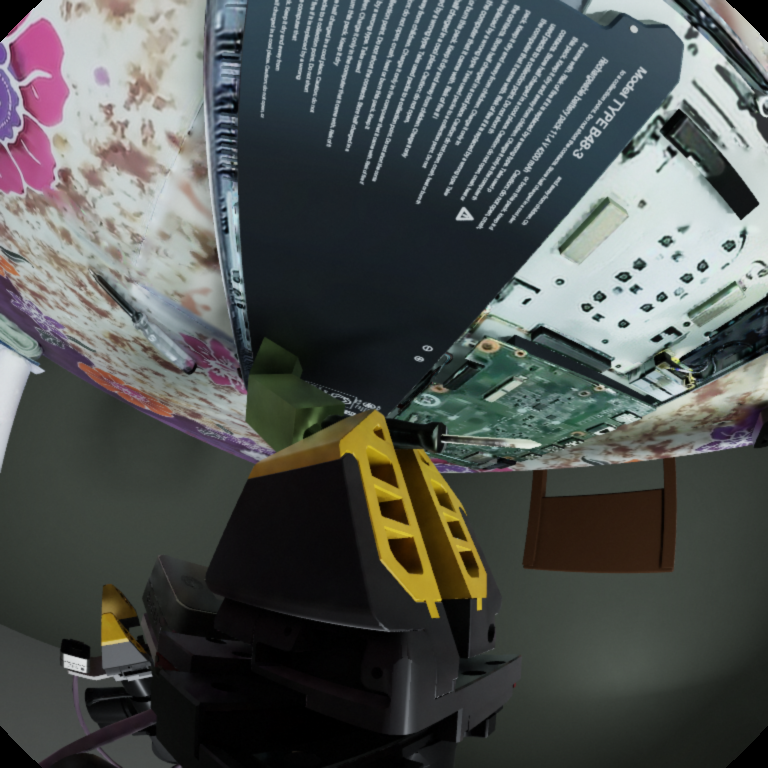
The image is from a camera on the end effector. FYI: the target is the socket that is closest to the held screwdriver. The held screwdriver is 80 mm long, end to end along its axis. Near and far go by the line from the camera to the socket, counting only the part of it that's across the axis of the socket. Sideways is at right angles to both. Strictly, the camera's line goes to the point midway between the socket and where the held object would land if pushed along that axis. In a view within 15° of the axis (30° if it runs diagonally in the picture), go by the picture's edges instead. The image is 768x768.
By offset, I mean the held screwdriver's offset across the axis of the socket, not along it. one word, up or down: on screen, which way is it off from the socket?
up

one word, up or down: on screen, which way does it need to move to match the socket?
down

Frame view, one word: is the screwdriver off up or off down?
up

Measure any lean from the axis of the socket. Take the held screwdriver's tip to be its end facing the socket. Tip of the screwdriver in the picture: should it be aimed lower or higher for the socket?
higher

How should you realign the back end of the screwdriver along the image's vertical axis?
Tilt it down

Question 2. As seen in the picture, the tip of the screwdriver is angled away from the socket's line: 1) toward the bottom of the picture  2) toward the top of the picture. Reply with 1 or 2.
1
